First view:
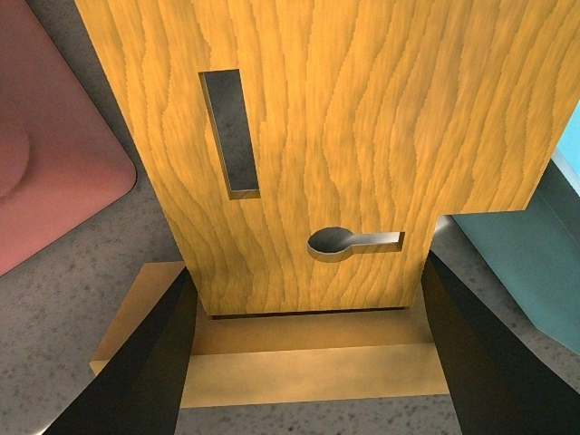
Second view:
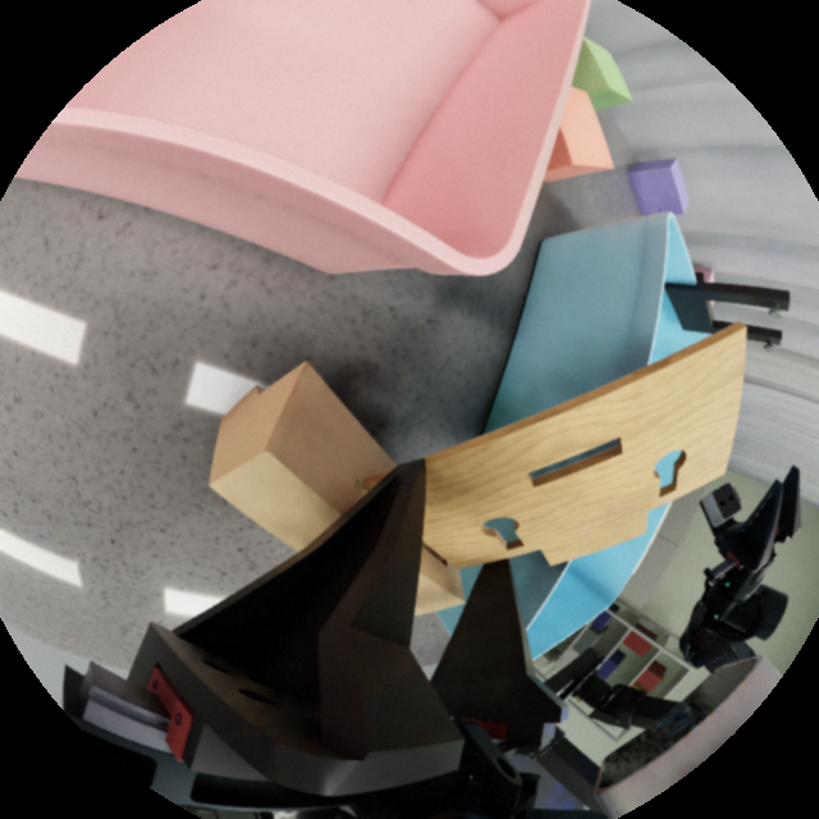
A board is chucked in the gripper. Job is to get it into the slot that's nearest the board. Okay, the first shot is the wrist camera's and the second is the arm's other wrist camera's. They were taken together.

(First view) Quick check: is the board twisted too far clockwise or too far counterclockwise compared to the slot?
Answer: clockwise
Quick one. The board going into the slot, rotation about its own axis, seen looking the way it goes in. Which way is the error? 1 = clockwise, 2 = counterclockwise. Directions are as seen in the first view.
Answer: 1
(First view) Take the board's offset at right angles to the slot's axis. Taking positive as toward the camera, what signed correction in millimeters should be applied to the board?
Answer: -2.2 mm
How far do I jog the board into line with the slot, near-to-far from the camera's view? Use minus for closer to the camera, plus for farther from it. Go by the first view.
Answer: +2.2 mm
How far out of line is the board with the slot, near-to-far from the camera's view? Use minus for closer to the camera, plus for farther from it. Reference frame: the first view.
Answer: -2.2 mm
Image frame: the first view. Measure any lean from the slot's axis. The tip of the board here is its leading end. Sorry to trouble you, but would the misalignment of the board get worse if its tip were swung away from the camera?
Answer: Yes
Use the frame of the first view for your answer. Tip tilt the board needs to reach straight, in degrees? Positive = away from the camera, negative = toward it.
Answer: -10°
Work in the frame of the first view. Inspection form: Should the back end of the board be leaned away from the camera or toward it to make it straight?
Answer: The back end should be leaned 10° away from the camera.
